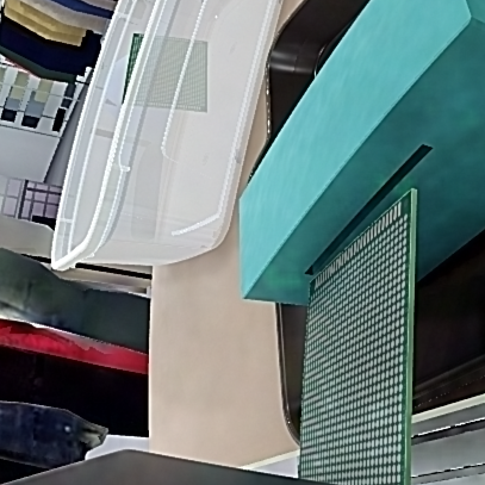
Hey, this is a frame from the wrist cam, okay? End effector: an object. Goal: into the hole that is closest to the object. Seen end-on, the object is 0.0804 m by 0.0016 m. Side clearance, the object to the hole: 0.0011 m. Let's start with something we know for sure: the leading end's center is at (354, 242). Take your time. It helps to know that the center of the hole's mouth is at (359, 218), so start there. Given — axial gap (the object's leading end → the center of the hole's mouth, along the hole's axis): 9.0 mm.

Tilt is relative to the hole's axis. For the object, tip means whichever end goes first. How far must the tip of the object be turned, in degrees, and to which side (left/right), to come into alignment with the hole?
9.5 degrees, left
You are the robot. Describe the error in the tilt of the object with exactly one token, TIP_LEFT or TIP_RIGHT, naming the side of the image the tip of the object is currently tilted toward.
TIP_RIGHT
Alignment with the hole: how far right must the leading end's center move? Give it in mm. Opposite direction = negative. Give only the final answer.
2
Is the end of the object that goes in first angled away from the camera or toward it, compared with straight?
toward
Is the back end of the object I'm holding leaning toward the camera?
No.
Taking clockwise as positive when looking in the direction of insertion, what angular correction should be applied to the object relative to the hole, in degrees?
3.9°
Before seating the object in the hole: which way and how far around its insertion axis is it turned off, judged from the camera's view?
counterclockwise 3.9°
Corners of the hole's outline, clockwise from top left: (422, 144), (433, 147), (313, 275), (304, 274)
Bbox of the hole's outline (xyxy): [304, 144, 433, 275]
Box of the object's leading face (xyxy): [310, 187, 417, 282]
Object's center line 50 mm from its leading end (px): (346, 389)
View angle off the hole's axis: 56.9°
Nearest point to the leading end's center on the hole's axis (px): (361, 240)
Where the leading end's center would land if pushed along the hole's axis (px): (351, 220)
